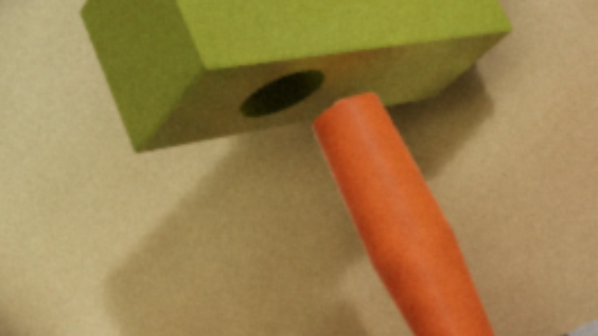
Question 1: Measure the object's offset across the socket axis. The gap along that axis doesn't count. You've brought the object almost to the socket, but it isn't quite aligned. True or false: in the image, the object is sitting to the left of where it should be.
False
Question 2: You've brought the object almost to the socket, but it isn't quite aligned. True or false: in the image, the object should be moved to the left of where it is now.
True
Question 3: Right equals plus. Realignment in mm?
-7.9 mm
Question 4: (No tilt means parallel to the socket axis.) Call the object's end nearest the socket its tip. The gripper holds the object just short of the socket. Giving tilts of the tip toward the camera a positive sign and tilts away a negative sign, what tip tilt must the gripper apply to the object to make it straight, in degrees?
-3°
